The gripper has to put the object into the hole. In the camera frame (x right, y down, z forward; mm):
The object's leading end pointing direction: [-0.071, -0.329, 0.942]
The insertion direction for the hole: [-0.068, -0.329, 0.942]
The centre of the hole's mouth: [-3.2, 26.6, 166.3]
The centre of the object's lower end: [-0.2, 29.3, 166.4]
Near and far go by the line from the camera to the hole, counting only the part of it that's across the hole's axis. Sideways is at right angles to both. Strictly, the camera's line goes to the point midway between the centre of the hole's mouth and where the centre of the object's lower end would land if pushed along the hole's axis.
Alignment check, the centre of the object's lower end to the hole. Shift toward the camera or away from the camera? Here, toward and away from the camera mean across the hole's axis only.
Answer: toward
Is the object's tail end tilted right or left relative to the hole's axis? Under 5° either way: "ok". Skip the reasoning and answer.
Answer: ok
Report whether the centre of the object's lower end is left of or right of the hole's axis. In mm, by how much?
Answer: right, 2.7 mm
